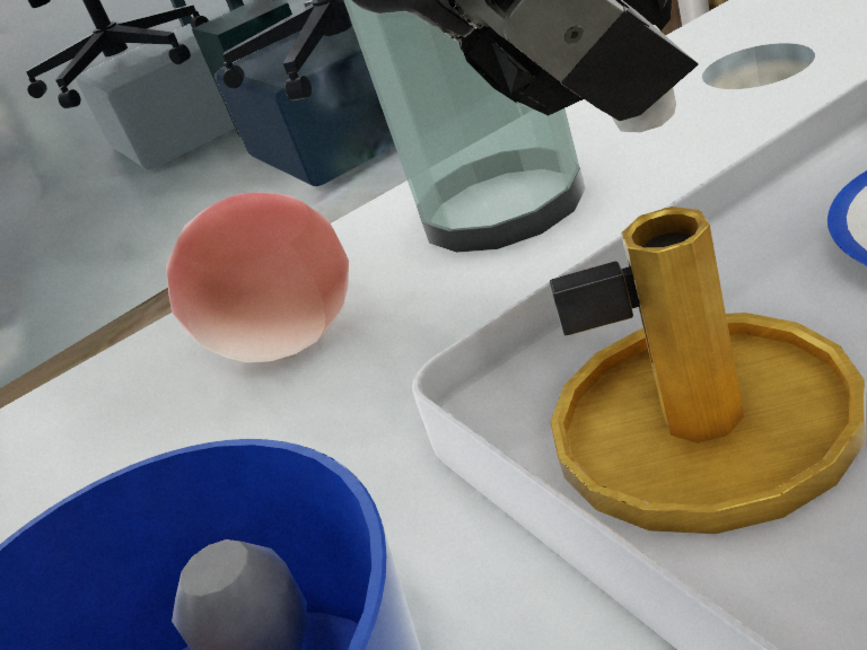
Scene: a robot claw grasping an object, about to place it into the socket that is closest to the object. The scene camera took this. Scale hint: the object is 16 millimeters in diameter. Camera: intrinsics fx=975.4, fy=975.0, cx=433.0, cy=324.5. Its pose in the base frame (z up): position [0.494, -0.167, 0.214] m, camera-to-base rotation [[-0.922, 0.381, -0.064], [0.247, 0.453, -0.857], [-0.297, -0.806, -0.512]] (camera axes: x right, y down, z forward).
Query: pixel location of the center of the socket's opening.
(664, 228)
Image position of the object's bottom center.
(644, 119)
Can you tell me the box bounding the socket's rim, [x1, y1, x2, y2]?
[630, 210, 699, 246]
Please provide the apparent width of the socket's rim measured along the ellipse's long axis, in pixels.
71
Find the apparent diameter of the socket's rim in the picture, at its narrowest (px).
33
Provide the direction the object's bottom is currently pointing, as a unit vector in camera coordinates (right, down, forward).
[0.30, 0.80, 0.52]
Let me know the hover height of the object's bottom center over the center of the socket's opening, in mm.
33.8
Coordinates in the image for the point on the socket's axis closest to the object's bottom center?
(641, 117)
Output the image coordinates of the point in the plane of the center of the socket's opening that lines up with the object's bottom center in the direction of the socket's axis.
(667, 231)
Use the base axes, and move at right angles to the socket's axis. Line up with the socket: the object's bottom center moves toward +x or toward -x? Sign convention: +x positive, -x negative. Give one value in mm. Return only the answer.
-0.1
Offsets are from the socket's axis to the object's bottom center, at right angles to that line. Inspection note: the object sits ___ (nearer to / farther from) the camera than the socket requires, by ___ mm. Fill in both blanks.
Nearer to, 2.1 mm
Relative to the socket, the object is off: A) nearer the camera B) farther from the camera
A
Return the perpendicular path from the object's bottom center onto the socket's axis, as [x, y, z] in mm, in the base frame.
[-0.1, -2.2, 0.0]
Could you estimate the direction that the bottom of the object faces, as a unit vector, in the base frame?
[-0.01, -0.01, -1.00]
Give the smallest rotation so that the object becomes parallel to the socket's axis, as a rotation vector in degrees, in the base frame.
[1, -1, 0]
